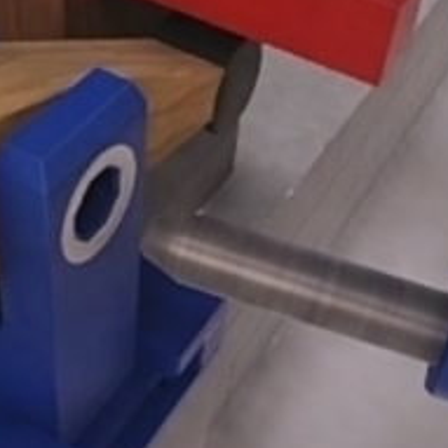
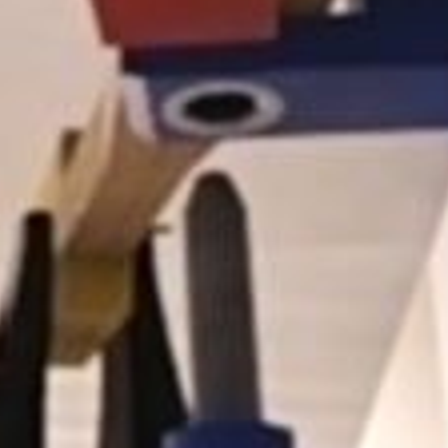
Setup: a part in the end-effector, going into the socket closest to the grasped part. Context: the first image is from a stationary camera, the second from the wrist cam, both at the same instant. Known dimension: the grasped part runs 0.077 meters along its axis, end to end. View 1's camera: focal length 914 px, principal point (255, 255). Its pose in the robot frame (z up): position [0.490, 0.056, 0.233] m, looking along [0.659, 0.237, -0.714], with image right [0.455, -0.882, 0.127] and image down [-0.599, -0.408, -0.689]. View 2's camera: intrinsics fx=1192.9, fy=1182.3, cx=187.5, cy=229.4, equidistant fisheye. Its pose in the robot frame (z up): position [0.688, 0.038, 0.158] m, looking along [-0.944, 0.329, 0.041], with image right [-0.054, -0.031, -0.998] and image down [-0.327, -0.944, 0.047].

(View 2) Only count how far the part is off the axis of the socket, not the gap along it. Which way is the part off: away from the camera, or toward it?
away

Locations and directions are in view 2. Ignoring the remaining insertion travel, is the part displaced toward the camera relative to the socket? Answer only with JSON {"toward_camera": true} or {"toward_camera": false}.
{"toward_camera": false}

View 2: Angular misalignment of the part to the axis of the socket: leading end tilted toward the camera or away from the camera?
Away

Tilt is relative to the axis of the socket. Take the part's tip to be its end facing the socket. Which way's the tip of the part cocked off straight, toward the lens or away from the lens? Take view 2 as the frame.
Away
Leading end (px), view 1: (147, 235)
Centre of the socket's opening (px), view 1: (99, 204)
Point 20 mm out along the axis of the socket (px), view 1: (250, 276)
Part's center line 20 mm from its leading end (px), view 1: (319, 289)
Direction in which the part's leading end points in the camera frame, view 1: [-0.95, -0.30, 0.09]
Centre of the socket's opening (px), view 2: (222, 109)
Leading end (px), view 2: (212, 177)
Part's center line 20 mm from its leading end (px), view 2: (221, 324)
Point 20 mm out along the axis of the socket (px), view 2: (231, 263)
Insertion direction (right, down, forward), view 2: [-0.04, -0.94, 0.33]
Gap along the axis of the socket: 8.0 mm
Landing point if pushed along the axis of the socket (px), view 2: (209, 118)
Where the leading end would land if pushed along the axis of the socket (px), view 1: (87, 205)

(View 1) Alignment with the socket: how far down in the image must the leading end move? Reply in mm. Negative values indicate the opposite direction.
-0.8

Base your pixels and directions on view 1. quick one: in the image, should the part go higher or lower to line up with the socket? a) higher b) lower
a

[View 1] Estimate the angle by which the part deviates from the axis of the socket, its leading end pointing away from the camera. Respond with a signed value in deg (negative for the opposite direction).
-7.6

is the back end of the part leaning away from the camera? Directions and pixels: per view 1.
yes
